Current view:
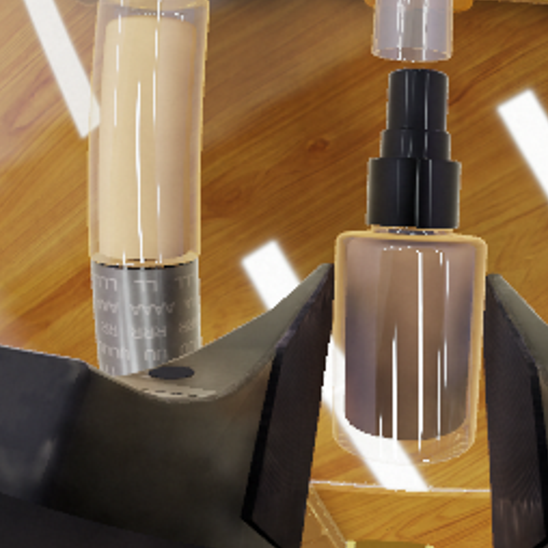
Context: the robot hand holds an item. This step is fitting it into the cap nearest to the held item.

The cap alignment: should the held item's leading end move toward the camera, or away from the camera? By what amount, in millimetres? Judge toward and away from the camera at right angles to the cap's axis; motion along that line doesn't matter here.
Unclear from this view: probably between 13 mm toward and 0 mm. A closer look or another angle would help.
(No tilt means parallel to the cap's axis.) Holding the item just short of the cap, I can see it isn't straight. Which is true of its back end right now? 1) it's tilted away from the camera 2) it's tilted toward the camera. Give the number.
2
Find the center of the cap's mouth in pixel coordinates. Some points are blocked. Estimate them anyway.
[411, 55]
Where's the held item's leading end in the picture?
[418, 74]
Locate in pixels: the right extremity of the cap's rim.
[448, 56]
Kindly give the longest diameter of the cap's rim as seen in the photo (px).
72 px
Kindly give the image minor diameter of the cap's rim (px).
12 px
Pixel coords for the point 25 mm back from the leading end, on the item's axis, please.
[414, 174]
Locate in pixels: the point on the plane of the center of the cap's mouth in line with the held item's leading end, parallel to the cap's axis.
[419, 56]
